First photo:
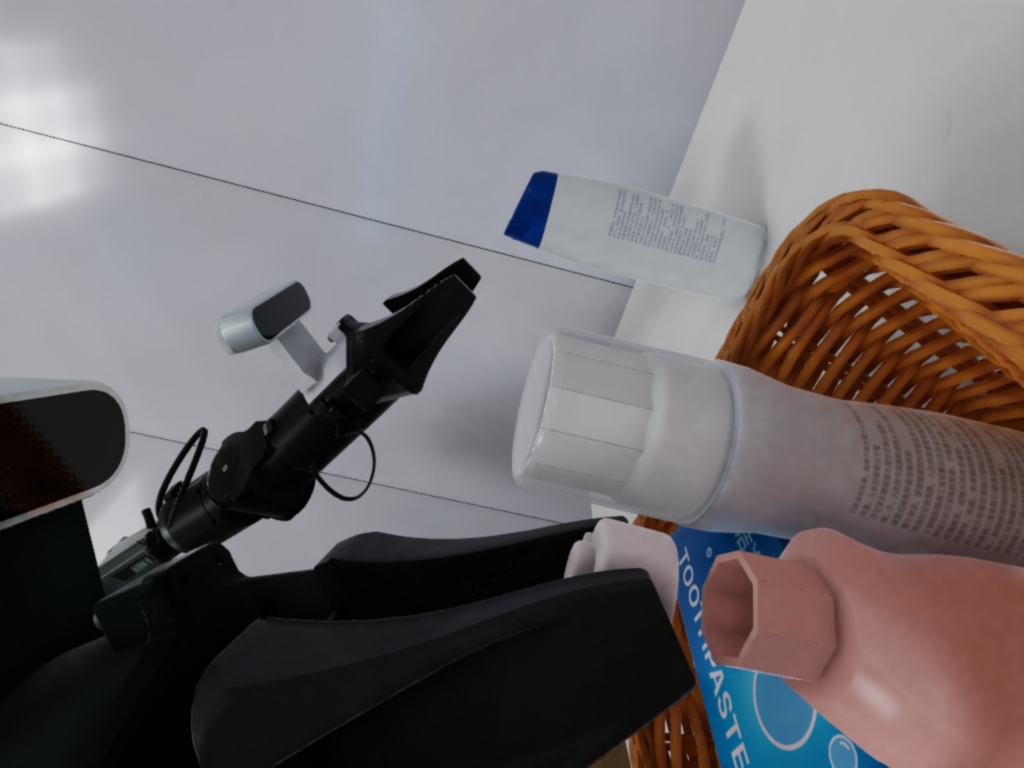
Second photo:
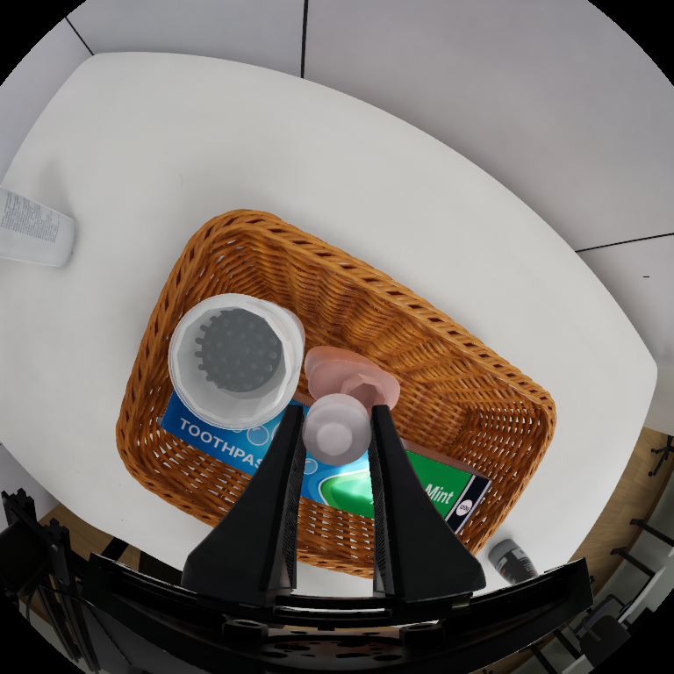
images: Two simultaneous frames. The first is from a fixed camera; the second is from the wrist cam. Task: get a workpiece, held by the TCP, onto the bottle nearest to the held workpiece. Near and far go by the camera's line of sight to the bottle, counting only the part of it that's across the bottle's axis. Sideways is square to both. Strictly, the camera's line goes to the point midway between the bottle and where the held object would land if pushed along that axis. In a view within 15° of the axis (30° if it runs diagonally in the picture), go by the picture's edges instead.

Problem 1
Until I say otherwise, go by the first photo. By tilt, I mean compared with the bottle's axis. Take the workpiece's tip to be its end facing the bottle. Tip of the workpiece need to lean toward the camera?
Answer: No
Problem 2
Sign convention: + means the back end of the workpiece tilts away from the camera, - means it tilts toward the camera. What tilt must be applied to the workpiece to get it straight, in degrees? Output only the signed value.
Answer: -8
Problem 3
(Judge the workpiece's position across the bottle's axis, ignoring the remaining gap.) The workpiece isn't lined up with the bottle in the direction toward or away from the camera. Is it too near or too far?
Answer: Too far
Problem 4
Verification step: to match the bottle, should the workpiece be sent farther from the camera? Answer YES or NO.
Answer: NO
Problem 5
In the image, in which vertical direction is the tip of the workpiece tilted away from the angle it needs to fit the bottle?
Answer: Down
